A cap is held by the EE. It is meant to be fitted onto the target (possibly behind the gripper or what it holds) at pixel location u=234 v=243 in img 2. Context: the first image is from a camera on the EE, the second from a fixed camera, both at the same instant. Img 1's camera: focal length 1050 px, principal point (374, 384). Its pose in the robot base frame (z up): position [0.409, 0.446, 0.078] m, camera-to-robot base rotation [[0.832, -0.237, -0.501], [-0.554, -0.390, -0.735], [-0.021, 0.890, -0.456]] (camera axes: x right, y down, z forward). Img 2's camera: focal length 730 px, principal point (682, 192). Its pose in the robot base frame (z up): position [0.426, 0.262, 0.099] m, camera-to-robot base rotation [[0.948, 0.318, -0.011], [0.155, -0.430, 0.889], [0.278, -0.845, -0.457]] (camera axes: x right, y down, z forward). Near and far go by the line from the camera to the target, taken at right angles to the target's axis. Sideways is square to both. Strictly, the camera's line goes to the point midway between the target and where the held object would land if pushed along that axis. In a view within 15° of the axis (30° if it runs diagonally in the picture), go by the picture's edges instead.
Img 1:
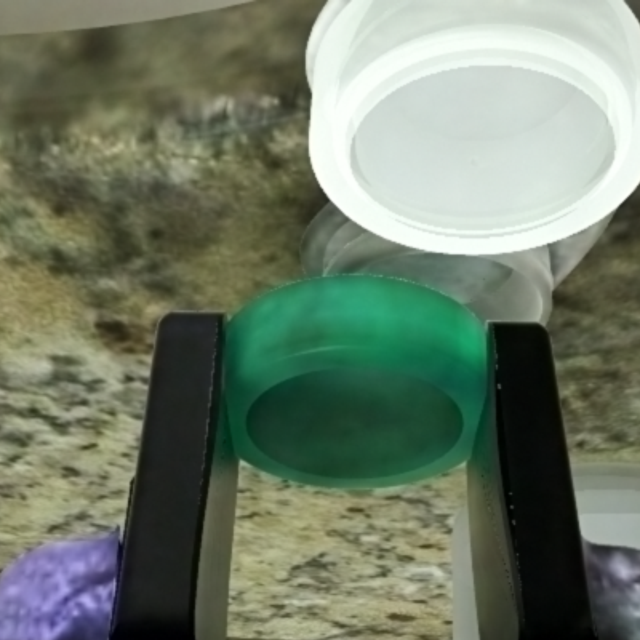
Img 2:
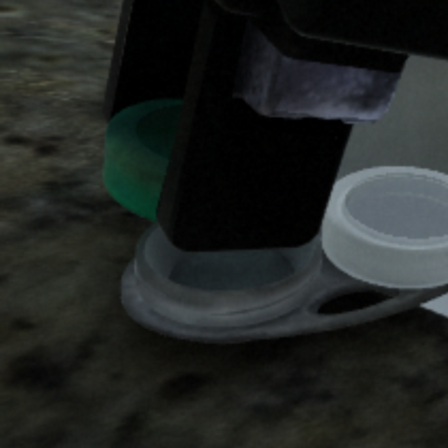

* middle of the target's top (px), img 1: (436, 313)
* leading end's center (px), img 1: (355, 358)
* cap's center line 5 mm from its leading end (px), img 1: (354, 396)
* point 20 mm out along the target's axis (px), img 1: (437, 473)
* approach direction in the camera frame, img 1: [0.02, -0.89, 0.46]
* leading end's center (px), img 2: (217, 183)
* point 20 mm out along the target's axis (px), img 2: (233, 139)
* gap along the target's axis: 7 mm
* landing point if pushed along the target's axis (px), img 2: (217, 214)
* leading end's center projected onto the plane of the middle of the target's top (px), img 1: (356, 309)

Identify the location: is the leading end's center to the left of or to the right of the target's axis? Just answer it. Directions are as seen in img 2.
left

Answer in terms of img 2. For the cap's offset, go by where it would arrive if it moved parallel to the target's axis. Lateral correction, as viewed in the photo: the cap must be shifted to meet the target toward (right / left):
Right

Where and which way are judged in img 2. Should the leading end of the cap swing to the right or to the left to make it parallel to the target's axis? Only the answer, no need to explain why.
right

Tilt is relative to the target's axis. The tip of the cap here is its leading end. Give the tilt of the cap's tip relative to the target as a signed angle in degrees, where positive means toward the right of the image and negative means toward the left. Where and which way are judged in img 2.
-6°

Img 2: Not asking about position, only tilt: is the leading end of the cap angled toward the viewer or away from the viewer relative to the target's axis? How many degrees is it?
0 degrees

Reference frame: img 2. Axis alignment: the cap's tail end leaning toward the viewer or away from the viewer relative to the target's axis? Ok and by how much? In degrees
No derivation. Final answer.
0 degrees

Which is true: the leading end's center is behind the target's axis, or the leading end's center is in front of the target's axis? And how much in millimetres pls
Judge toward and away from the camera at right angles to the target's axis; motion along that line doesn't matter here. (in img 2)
9 mm behind

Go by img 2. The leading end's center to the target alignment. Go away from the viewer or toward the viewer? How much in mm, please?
9 mm toward

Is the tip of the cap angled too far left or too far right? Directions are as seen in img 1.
Too far left

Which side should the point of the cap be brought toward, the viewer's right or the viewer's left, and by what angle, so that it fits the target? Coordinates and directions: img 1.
The viewer's right, 2°
